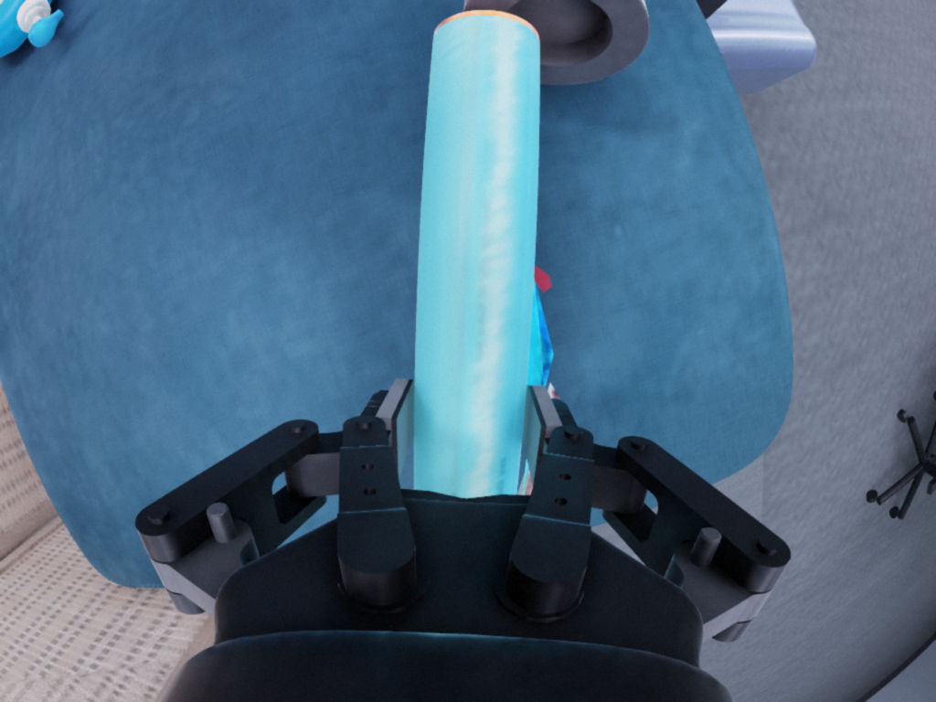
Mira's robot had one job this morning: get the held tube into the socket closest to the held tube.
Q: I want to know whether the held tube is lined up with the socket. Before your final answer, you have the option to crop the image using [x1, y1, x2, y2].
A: [180, 0, 700, 520]
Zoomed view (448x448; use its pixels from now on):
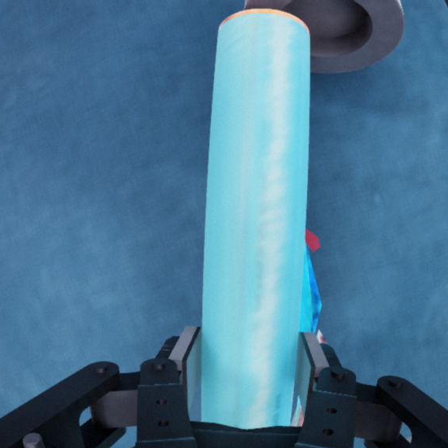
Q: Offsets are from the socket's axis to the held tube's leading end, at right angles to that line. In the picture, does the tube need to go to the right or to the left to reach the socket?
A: It needs to go to the right.
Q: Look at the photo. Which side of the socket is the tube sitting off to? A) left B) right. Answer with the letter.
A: A
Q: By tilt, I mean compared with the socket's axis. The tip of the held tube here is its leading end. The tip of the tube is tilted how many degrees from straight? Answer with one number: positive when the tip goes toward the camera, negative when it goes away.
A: +12°
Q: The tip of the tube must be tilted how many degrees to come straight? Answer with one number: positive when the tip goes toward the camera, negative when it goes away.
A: -12°
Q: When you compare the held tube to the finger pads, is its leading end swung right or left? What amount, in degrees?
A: 0°
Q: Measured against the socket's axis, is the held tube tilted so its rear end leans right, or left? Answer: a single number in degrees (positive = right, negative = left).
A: -1
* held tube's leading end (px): (264, 32)
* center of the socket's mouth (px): (324, 27)
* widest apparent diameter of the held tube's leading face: 91 px
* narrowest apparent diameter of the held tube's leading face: 46 px
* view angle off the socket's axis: 44°
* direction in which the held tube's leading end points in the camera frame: [0.05, -0.98, -0.17]
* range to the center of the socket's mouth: 18.7 cm
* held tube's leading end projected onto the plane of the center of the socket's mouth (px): (264, 23)
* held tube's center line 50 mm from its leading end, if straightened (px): (259, 118)
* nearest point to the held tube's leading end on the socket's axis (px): (325, 37)
